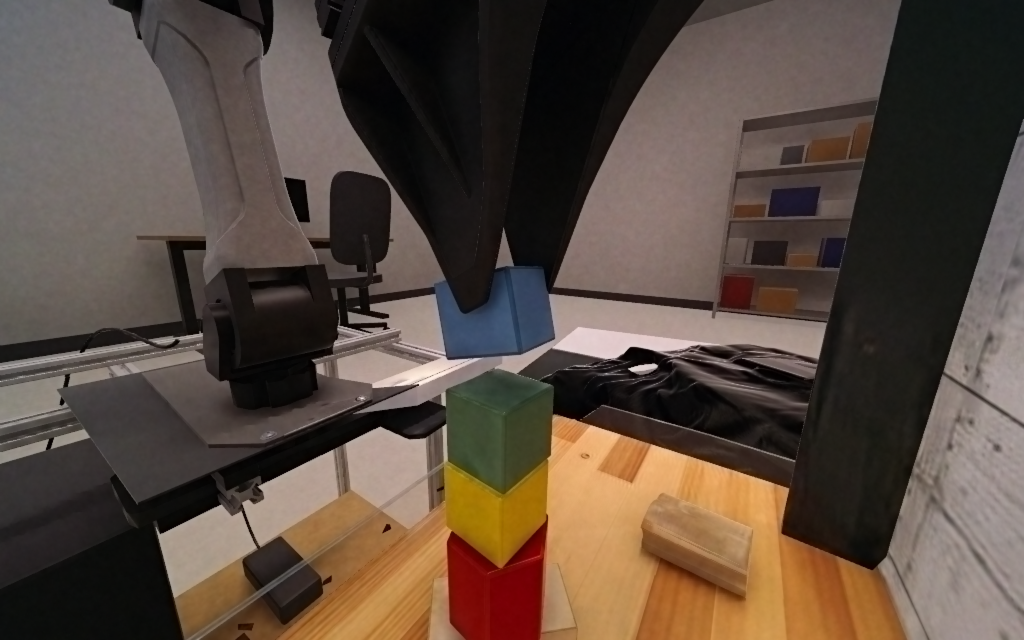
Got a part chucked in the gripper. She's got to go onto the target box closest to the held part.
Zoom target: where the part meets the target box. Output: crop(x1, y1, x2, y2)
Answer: crop(400, 250, 600, 450)
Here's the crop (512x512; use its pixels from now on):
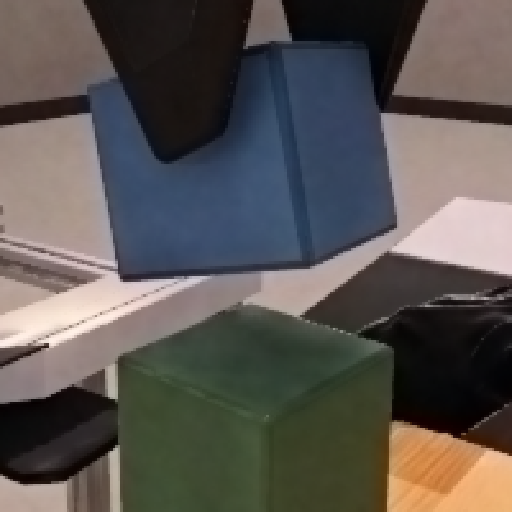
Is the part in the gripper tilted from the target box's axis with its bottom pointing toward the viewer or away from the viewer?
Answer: Toward
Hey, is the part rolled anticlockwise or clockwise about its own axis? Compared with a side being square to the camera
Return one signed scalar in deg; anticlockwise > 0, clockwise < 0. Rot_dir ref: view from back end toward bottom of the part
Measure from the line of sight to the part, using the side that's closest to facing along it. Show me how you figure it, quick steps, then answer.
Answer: Across its bottom, its midline runs from (178, 262) to (361, 247)
Square to the camera, that would run from (157, 273) to (370, 237)
So it's rolled about 32° clockwise
Final answer: -32
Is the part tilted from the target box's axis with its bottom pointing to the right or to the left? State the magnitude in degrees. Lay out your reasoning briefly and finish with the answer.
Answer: Bottom at (264, 255)
20 mm back along its center line: (240, 115)
If it were straight, that would be at (264, 115)
The difference has a component of 24.3 px to the left
At about 7.23 px/mm, that's 24.3 / 7.23 = 3.4 mm
Its back end leans asin(3.4 / 20) = 10° that way, so its bottom points to the right
Final answer: Right, 10 deg
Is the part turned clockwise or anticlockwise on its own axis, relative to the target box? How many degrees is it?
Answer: Anticlockwise, 11 deg
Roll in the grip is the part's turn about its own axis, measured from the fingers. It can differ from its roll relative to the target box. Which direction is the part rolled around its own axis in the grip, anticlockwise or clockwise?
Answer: Anticlockwise
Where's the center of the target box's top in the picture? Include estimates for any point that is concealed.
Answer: (258, 349)
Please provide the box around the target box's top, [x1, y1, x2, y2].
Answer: [114, 299, 397, 418]
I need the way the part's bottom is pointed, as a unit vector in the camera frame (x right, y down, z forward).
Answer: [0.16, 0.99, 0.05]
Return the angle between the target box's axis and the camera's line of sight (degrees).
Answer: 66 deg
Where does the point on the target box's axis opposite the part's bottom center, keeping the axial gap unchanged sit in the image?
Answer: (258, 258)
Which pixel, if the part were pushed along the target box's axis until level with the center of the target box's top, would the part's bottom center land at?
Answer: (263, 345)
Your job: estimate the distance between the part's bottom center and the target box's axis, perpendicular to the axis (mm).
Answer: 1.7 mm
